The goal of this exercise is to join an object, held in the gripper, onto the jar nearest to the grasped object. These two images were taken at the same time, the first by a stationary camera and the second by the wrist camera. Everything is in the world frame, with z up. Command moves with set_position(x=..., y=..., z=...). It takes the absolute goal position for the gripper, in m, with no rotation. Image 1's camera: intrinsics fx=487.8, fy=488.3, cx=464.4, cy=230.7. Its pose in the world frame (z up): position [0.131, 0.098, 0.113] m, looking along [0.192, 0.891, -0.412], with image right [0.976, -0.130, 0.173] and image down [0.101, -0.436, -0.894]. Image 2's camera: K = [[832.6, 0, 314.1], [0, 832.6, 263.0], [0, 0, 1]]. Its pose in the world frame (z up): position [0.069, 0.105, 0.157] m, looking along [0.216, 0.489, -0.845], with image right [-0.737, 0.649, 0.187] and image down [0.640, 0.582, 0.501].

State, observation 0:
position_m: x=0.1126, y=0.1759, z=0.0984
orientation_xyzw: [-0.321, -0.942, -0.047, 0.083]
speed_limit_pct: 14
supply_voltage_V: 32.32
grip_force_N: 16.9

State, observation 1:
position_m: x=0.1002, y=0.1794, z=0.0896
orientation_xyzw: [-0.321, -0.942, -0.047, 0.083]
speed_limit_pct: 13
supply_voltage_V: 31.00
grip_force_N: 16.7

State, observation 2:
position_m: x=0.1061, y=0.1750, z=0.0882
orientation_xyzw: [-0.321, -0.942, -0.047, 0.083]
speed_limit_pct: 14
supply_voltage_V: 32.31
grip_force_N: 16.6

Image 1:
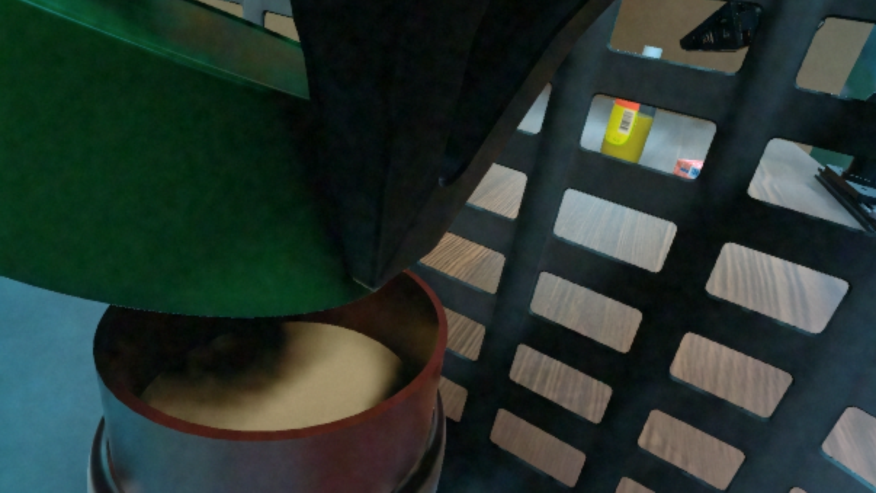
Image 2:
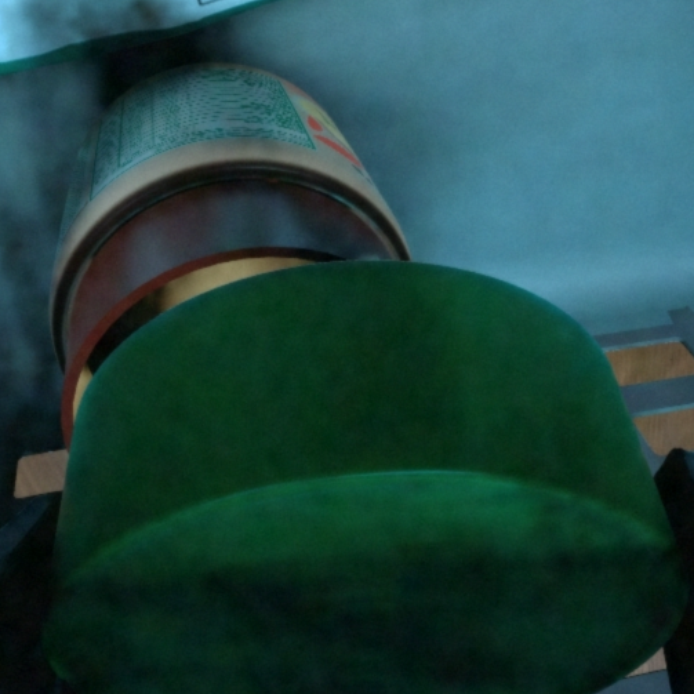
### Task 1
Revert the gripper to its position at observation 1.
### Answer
set_position(x=0.1002, y=0.1794, z=0.0896)
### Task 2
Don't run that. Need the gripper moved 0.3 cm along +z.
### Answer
set_position(x=0.1061, y=0.1750, z=0.0912)
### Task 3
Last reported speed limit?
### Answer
14%
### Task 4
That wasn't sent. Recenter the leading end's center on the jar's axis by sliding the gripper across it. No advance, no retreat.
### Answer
set_position(x=0.1206, y=0.1785, z=0.0882)
